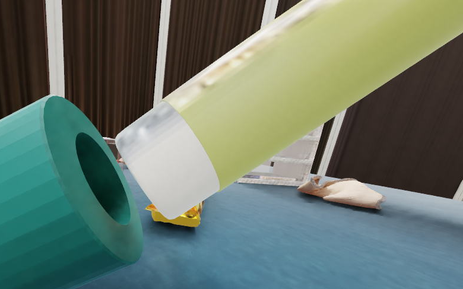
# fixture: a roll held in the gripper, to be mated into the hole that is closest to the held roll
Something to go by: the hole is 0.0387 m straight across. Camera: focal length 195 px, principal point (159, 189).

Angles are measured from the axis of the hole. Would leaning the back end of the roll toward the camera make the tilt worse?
No
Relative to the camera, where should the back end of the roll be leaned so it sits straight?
Toward the camera
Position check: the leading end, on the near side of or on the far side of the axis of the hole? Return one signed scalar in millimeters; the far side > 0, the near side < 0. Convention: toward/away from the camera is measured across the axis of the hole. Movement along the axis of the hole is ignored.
-5.3
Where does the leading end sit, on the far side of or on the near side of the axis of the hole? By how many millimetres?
Near side, 5.3 mm
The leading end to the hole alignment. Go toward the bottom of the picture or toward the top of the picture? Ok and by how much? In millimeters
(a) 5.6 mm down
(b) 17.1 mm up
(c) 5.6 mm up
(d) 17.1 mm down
c
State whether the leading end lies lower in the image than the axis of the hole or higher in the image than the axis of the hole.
Lower
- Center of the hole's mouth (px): (107, 179)
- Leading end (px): (142, 180)
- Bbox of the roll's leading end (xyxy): [112, 138, 169, 221]
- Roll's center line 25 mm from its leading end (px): (200, 141)
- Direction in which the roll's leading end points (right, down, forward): [-0.83, 0.55, 0.05]
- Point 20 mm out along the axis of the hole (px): (154, 158)
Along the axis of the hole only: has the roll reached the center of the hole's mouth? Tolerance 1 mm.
No
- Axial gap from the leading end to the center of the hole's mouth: 13.0 mm
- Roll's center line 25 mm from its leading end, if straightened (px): (206, 150)
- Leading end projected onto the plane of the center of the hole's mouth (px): (110, 194)
